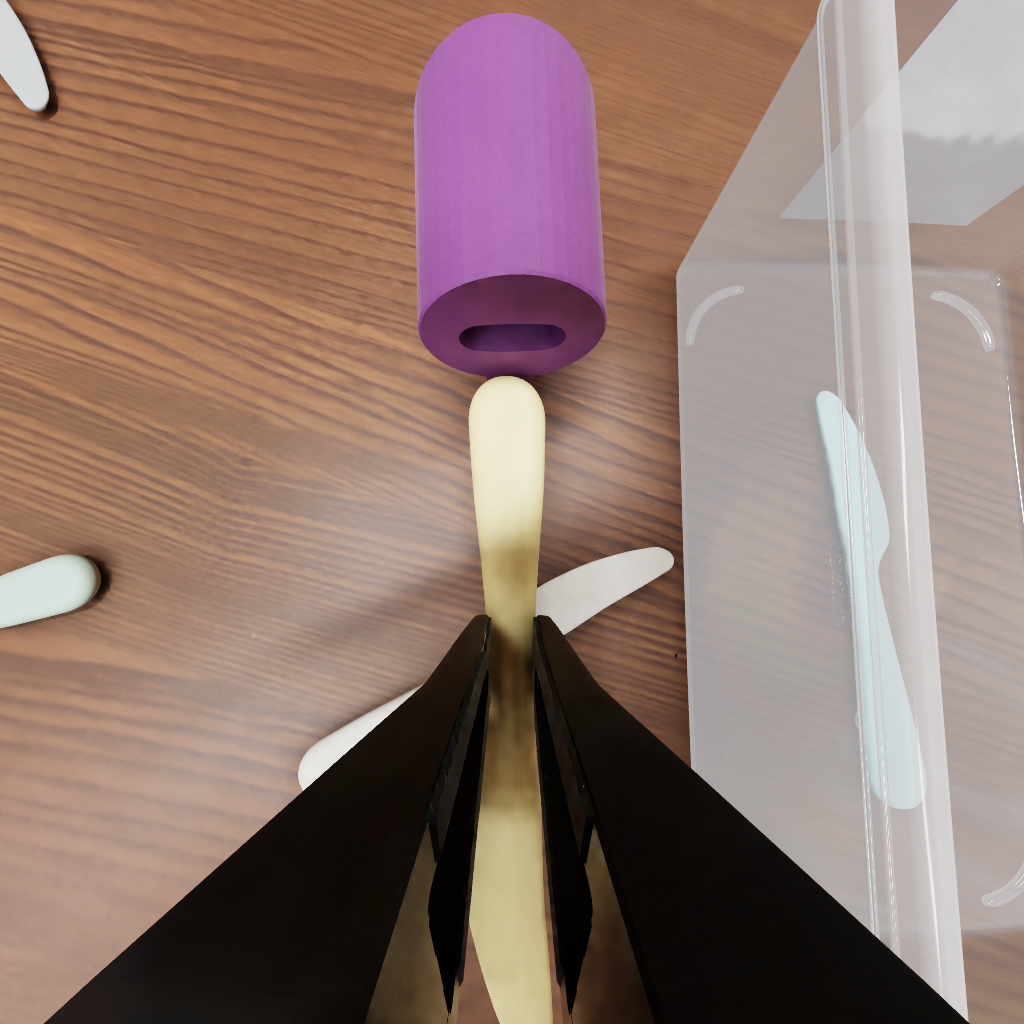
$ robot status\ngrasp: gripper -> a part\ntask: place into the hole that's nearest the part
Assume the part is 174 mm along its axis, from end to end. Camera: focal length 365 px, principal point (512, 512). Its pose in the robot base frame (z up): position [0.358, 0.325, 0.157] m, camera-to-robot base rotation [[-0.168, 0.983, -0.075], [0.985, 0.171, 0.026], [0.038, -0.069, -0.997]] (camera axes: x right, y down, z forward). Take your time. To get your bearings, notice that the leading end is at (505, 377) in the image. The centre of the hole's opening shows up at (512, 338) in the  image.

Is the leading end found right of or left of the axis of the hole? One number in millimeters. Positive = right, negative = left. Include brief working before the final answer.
Leading end at (505, 377), hole at (512, 338)
Gap along the axis ≈ 2.2 mm
Pushed straight in, it lands at (505, 370)
Its miss has a component of 8.1 px left
Scale that way ≈ 3.64 px/mm
Offset = 8.1 / 3.64 = 2.2 mm
Answer: -2.2
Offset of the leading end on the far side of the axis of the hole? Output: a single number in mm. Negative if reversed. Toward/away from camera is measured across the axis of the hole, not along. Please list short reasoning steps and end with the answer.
Leading end at (505, 377), hole at (512, 338)
Gap along the axis ≈ 2.2 mm
Pushed straight in, it lands at (505, 370)
Its miss has a component of 31.1 px farther from the camera
Scale that way ≈ 1.8 px/mm
Offset = 31.1 / 1.8 = 17.3 mm
Answer: +17.3
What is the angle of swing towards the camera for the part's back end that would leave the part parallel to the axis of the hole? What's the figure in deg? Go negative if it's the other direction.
-3
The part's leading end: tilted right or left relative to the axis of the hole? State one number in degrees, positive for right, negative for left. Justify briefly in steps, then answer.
Leading end at (505, 377)
50 mm back along its center line: (510, 546)
If it were straight, that would be at (511, 546)
The difference has a component of 1.4 px left
At about 3.51 px/mm, that's 1.4 / 3.51 = 0.4 mm
Its back end leans asin(0.4 / 50) = 0° that way
Answer: 0
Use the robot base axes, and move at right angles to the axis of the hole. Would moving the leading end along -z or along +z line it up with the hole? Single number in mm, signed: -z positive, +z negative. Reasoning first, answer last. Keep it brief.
Move right ≈ 2.2 mm, along [-0.20, 0.98, 0.05]
Move farther from the camera ≈ -17.3 mm, along [-0.01, 0.05, -1.00]
z: 2.2 × 0.05 + -17.3 × -1.0 = 17.4 mm
Answer: -17.4
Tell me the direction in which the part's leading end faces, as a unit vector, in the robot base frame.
[-0.98, -0.19, -0.05]
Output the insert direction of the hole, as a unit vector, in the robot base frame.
[-0.98, -0.20, 0.00]
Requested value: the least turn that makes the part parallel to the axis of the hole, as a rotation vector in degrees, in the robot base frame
[-1, 3, 1]
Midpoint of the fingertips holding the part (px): (511, 634)
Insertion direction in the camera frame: [-0.04, -1.00, 0.07]
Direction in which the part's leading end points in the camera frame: [-0.03, -0.99, 0.12]
